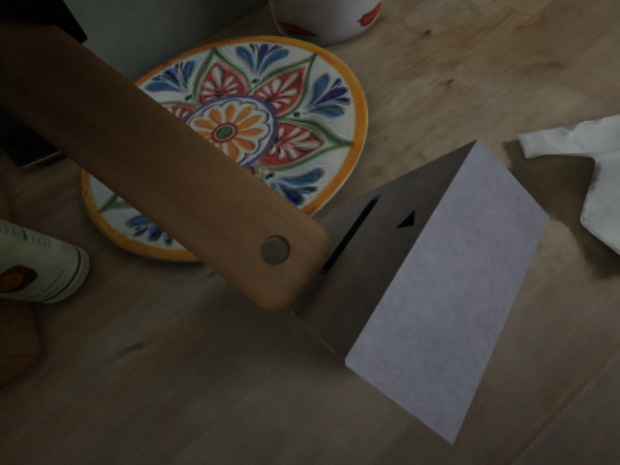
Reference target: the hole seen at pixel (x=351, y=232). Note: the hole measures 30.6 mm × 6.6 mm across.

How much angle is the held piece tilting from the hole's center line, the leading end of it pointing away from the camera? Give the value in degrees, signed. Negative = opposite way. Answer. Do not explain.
-3
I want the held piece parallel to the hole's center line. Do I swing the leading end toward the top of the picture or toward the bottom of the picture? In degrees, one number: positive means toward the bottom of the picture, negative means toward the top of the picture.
1
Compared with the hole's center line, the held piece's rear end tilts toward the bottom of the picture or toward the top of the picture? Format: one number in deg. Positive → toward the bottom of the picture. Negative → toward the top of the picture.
1
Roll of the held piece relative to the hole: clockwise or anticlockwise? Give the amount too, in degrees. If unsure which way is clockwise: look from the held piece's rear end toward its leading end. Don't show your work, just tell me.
anticlockwise, 1°
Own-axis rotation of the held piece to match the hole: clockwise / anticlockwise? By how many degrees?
clockwise, 1°
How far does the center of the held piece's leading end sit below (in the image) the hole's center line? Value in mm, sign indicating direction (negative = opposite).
19.5
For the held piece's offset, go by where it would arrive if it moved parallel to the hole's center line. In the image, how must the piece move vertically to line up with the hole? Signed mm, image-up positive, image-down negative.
+19.5 mm
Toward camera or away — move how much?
5.9 mm away from the camera.
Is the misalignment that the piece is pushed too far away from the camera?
No
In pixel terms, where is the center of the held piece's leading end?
(311, 279)
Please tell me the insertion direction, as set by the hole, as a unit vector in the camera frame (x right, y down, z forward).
[0.75, 0.64, 0.18]
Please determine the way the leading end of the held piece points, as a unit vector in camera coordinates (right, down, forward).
[0.77, 0.62, 0.13]
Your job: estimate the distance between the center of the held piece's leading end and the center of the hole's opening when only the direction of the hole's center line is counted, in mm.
2.1 mm
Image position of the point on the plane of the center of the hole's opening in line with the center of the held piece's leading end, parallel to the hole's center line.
(316, 283)
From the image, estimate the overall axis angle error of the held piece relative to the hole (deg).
3°
